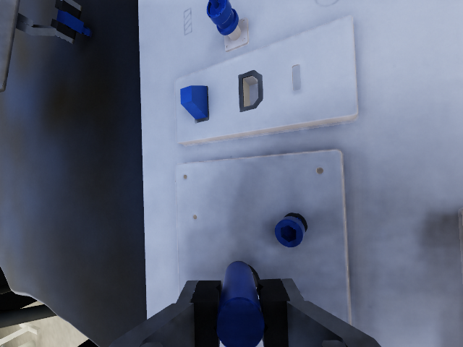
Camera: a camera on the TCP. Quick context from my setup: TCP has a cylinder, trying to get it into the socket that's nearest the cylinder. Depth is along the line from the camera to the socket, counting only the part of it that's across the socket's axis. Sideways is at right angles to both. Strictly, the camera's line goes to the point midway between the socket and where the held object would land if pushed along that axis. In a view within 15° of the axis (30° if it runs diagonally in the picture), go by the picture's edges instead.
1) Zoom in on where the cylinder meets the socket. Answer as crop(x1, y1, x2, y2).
crop(130, 177, 300, 347)
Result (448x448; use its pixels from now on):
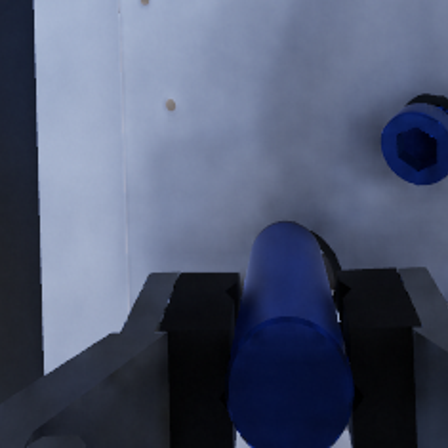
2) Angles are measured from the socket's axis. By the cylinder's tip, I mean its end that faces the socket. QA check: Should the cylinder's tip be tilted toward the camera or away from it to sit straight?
The tip should be tilted 25° toward the camera.
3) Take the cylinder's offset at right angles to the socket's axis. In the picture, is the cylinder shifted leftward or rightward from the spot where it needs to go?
It's shifted leftward.
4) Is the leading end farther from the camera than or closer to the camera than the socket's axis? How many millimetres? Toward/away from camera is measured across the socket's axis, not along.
closer, 5 mm
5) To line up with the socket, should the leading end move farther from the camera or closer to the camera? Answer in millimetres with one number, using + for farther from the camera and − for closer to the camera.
+5
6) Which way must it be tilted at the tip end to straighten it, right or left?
right
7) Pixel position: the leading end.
(285, 258)
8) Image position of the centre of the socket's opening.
(300, 273)
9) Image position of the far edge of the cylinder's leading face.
(264, 290)
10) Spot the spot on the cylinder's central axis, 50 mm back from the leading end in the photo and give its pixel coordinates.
(289, 389)
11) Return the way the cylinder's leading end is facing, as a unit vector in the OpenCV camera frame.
[0.03, 0.21, 0.98]
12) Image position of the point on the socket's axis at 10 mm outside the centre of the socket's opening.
(281, 296)
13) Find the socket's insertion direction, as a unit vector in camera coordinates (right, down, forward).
[0.46, 0.00, 0.89]
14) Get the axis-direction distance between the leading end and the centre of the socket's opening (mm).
7 mm
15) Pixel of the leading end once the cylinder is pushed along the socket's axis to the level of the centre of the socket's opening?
(298, 244)
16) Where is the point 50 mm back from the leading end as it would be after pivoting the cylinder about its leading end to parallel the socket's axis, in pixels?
(127, 439)
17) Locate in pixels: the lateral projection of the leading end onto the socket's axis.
(288, 289)
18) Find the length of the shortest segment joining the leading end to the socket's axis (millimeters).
7 mm
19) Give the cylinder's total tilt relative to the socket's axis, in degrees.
28 degrees
